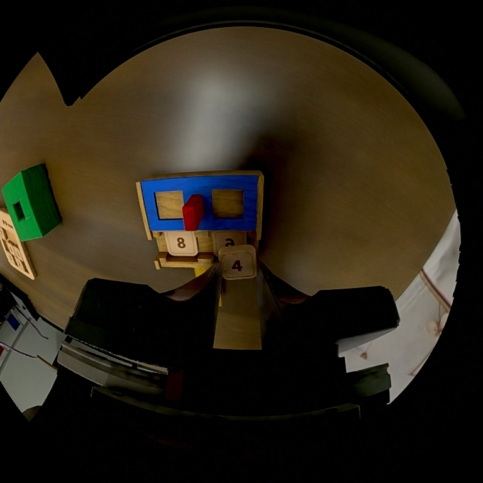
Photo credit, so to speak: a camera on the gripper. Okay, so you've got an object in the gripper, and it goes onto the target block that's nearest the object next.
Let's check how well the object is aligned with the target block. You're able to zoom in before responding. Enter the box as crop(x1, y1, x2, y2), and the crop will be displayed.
crop(190, 190, 300, 300)
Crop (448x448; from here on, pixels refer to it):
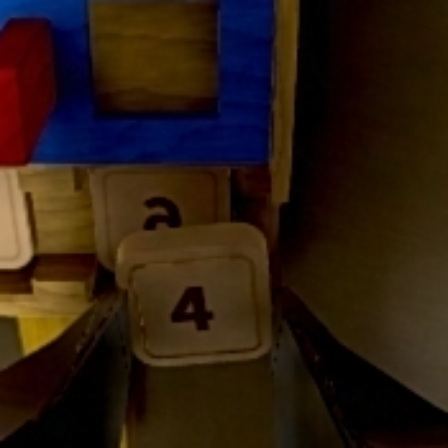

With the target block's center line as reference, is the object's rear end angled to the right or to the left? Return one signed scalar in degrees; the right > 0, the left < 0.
-1

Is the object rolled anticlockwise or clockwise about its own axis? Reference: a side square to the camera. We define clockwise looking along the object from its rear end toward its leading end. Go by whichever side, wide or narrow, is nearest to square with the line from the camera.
Anticlockwise

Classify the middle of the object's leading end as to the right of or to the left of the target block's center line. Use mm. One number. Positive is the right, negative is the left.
8

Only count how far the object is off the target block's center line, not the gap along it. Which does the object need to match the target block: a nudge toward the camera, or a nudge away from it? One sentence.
It needs a nudge toward the camera.

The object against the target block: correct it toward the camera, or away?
toward the camera

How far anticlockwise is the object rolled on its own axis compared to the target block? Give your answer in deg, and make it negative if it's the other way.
7

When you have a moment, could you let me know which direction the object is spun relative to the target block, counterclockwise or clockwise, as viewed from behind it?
Counterclockwise

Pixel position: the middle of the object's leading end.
(197, 285)

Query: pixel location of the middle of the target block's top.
(161, 219)

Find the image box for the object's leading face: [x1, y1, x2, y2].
[113, 217, 274, 345]

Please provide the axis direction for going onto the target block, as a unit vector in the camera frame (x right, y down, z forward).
[0.00, -0.52, 0.86]

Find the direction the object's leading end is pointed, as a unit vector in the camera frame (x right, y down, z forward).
[0.01, -0.52, 0.86]

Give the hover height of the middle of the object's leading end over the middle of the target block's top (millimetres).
13

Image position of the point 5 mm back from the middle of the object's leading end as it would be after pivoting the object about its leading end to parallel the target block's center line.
(197, 301)

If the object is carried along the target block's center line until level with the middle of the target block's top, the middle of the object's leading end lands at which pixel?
(198, 249)
